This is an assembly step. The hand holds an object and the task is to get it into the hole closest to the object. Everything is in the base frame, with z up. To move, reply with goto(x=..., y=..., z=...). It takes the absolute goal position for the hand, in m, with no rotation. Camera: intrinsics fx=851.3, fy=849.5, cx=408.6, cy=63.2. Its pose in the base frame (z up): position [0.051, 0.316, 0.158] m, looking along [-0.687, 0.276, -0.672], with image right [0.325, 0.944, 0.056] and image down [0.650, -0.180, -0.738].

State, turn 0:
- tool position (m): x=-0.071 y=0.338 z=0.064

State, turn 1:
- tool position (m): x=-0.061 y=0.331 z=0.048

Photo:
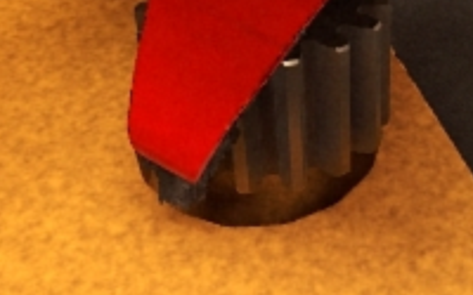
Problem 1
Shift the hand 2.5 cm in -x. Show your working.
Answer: Now at x=-0.061 y=0.331 z=0.048
Move by x=-0.025 y=0.000 z=0.000
x: -0.061 - 0.025 = -0.086
y: 0.331 + 0.000 = 0.331
z: 0.048 + 0.000 = 0.048
Final answer: goto(x=-0.086, y=0.331, z=0.048)
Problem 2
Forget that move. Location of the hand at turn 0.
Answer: x=-0.071 y=0.338 z=0.064
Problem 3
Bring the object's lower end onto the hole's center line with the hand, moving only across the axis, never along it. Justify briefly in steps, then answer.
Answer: Now at x=-0.061 y=0.331 z=0.048
Move by x=-0.002 y=-0.002 z=0.000
x: -0.061 - 0.002 = -0.063
y: 0.331 - 0.002 = 0.329
z: 0.048 + 0.000 = 0.048
Final answer: goto(x=-0.063, y=0.329, z=0.048)
